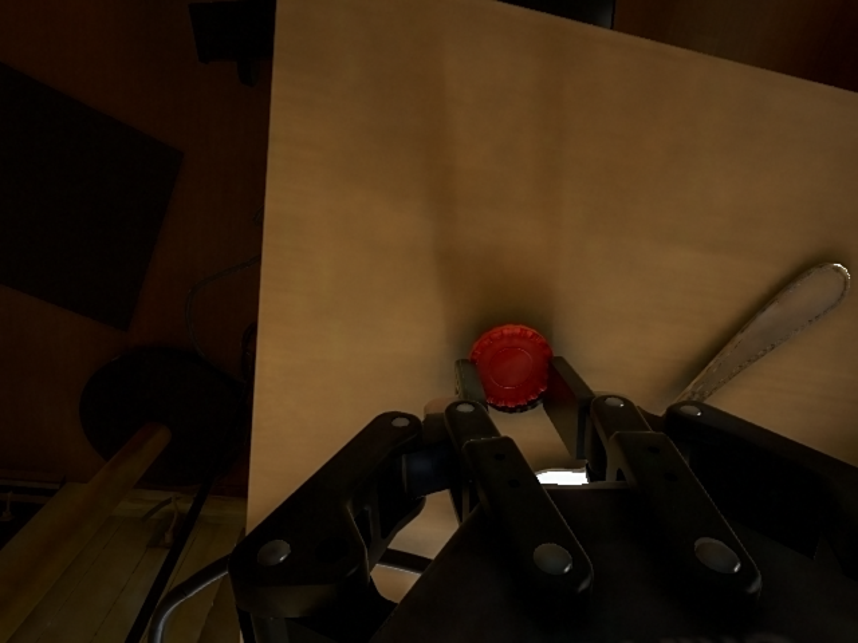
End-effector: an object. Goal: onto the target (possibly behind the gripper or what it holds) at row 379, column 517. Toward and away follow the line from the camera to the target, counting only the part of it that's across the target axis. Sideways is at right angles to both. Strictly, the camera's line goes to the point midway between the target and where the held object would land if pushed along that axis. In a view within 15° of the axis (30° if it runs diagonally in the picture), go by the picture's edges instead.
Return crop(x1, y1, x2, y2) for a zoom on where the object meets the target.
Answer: crop(410, 260, 620, 470)
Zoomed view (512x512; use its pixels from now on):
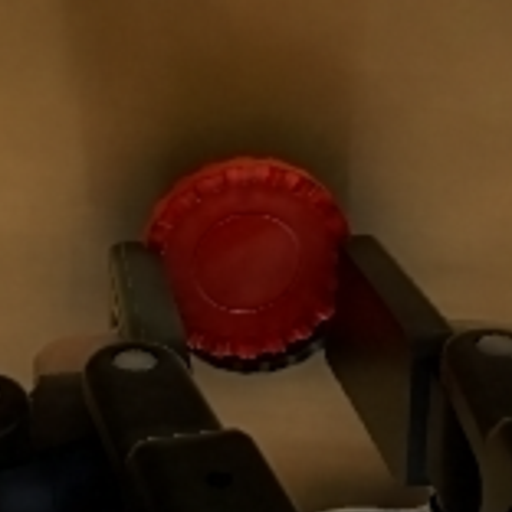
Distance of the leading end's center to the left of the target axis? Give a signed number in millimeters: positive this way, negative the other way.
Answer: 0
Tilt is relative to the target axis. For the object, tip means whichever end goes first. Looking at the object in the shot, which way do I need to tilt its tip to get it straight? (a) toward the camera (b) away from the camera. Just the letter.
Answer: a
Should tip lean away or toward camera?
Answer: toward
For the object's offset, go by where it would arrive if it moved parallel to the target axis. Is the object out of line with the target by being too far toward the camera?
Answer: Yes
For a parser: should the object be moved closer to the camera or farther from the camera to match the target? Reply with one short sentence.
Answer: It should be moved farther from the camera.
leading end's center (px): (241, 251)
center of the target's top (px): (263, 292)
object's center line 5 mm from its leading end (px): (248, 265)
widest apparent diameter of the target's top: 200 px
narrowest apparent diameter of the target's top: 169 px
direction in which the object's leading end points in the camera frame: [-0.04, -0.32, 0.95]
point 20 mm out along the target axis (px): (299, 359)
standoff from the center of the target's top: 3 mm
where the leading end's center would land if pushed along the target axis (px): (236, 242)
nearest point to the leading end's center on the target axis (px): (268, 301)
